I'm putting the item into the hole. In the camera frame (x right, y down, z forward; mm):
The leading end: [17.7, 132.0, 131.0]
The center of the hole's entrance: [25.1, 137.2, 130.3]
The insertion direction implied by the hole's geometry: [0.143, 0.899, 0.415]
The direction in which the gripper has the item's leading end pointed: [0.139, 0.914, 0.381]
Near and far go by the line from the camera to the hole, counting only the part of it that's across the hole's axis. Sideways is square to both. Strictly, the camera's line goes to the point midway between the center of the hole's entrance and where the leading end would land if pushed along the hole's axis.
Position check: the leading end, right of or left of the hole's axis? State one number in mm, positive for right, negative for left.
-6.5
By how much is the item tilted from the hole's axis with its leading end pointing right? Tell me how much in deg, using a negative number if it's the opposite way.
0
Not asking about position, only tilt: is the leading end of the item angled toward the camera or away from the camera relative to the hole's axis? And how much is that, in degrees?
2° toward
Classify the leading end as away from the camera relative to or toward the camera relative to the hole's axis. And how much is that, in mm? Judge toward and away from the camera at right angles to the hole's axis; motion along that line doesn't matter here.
3.3 mm away
